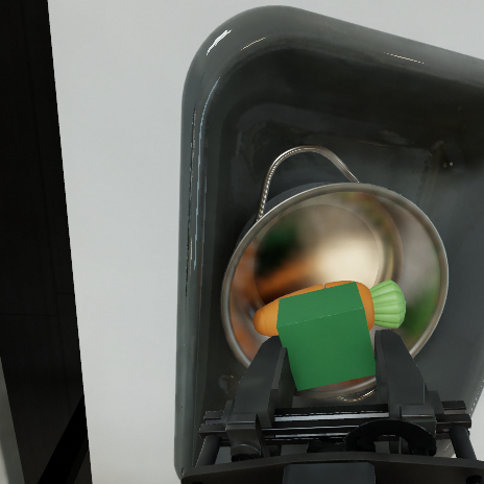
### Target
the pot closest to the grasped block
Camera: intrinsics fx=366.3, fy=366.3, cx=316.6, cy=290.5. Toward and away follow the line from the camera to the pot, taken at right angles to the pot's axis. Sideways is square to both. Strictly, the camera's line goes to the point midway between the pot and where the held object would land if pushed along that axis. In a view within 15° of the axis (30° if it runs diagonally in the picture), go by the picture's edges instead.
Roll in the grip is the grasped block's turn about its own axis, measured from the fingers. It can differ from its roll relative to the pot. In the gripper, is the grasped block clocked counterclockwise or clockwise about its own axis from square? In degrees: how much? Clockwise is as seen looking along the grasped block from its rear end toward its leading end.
Counterclockwise, 7°
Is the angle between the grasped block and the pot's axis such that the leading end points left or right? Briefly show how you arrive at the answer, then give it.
Leading end at (325, 321)
20 mm back along its center line: (328, 344)
If it were straight, that would be at (336, 342)
The difference has a component of 8.0 px left
At about 2.18 px/mm, that's 8.0 / 2.18 = 3.7 mm
Its rear end leans asin(3.7 / 20) = 11° that way, so its leading end points right
Answer: Right
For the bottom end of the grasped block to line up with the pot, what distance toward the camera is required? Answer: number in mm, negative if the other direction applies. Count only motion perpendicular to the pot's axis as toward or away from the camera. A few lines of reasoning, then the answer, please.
Leading end at (325, 321), pot at (342, 304)
Gap along the axis ≈ 4.3 mm
Pushed straight in, it lands at (323, 317)
Its miss has a component of 1.5 px away from the camera
Scale that way ≈ 1.65 px/mm
Offset = 1.5 / 1.65 = 0.9 mm
Answer: +0.9
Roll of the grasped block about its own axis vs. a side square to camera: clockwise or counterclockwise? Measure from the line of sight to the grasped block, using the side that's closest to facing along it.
Counterclockwise
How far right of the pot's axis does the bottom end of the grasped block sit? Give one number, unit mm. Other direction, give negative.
-11.9
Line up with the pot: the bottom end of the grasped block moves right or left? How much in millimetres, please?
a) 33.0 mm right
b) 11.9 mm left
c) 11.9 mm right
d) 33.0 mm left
c
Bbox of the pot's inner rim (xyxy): [227, 189, 444, 394]
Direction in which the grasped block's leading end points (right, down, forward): [-0.05, -0.45, 0.89]
